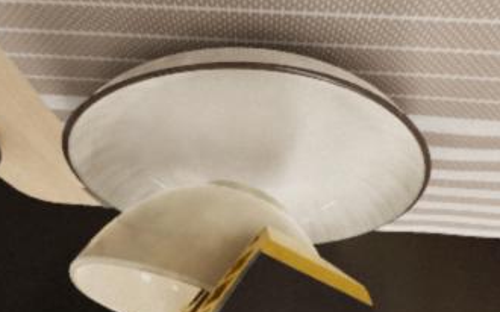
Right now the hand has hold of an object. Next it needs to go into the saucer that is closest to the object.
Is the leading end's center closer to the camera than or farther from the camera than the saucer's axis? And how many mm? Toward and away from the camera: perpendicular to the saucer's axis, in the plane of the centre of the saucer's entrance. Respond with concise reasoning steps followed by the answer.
Leading end at [243, 210], saucer at [243, 192]
Gap along the axis ≈ 7.0 mm
Pushed straight in, it lands at [244, 199]
Its miss has a component of 6.8 px farther from the camera
Scale that way ≈ 0.78 px/mm
Offset = 6.8 / 0.78 = 8.7 mm
Answer: Farther, 8.7 mm
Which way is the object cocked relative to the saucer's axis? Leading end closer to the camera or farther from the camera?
Farther
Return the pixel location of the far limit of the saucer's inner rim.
[239, 242]
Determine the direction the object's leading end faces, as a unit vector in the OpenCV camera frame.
[0.30, -0.79, 0.53]
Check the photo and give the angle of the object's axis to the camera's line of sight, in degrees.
60 degrees
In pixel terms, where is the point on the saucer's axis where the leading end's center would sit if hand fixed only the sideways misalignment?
[242, 204]
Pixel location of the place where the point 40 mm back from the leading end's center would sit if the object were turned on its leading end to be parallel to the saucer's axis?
[236, 282]
